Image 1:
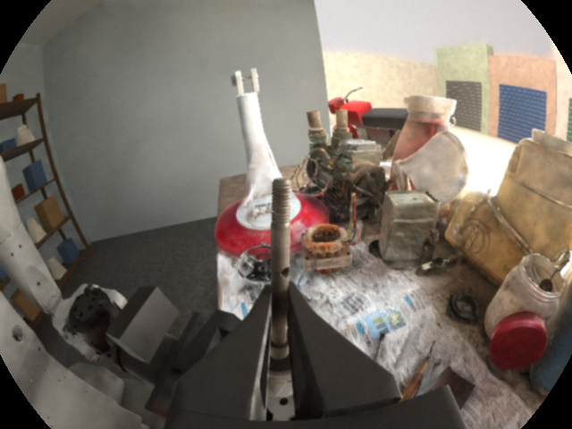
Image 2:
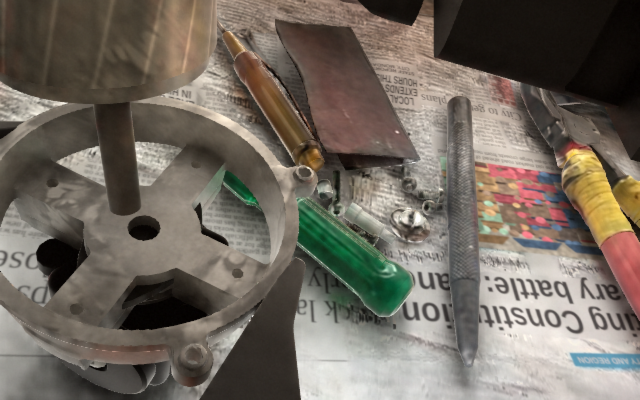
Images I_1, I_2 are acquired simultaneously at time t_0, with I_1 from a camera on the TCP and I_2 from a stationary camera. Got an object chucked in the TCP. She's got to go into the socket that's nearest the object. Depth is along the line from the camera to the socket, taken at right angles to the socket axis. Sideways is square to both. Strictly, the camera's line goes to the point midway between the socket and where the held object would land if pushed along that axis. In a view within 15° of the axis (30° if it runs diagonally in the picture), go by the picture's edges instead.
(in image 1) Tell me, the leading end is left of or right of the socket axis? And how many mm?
0 mm
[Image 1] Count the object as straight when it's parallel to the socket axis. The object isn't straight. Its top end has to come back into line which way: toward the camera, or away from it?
toward
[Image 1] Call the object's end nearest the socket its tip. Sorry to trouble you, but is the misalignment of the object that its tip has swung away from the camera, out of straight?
No
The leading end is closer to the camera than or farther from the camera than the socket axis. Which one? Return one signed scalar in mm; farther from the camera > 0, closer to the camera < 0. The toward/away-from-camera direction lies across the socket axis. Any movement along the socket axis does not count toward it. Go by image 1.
5
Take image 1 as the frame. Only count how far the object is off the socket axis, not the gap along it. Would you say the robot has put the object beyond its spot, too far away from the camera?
Yes
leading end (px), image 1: (278, 394)
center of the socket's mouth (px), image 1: (283, 401)
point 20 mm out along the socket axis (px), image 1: (279, 395)
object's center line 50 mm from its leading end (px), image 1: (278, 364)
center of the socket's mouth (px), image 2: (144, 227)
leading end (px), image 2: (125, 205)
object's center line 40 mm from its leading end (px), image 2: (105, 56)
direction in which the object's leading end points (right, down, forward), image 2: [-0.11, 0.78, 0.61]
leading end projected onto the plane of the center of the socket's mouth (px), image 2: (125, 230)
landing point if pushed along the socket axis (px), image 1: (280, 397)
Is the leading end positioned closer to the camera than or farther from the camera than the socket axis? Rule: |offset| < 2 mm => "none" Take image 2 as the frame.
none
